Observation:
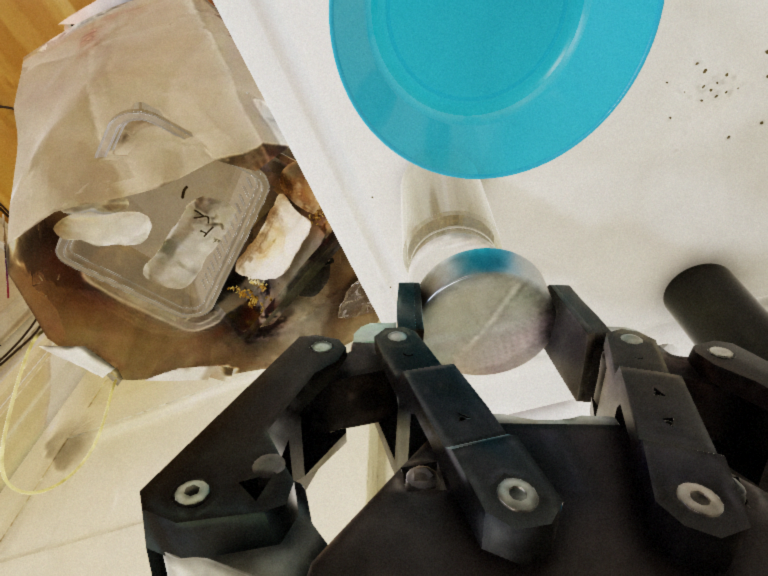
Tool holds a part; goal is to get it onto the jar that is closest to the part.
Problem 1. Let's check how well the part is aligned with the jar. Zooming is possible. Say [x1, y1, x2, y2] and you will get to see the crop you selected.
[360, 70, 660, 370]
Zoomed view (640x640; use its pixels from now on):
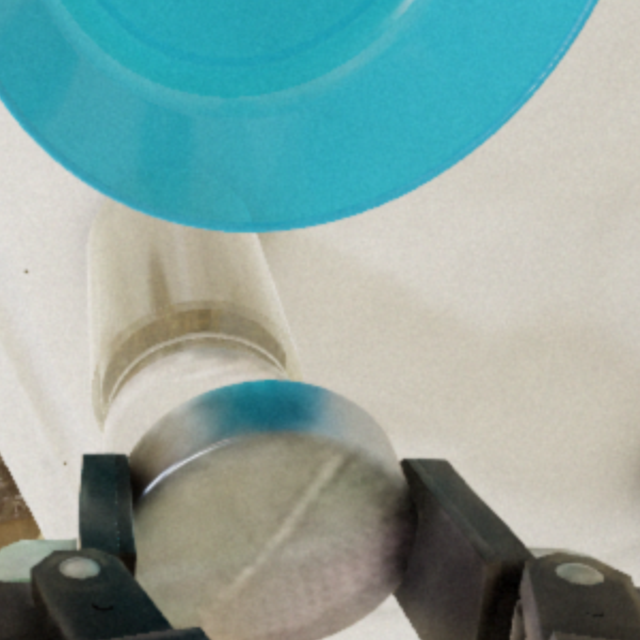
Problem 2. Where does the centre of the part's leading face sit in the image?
[255, 494]
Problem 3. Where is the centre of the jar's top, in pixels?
[207, 451]
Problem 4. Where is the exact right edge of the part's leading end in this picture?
[397, 467]
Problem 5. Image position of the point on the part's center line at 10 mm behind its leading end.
[264, 535]
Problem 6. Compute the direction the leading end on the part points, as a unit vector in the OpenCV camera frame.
[0.02, -0.61, 0.79]
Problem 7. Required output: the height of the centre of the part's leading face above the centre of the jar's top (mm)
26
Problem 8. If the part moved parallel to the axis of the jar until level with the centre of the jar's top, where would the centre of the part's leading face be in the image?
[234, 404]
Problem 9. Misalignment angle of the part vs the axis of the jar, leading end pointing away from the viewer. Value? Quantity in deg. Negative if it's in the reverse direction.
-1
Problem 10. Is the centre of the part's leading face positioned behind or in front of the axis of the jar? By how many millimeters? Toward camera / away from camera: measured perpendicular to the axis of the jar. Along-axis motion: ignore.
9 mm in front
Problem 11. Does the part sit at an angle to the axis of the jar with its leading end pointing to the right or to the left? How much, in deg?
1° right
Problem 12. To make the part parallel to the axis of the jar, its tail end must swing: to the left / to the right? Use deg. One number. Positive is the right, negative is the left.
+1
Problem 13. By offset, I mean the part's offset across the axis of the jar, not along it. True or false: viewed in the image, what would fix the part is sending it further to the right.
False
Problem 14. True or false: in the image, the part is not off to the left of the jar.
True
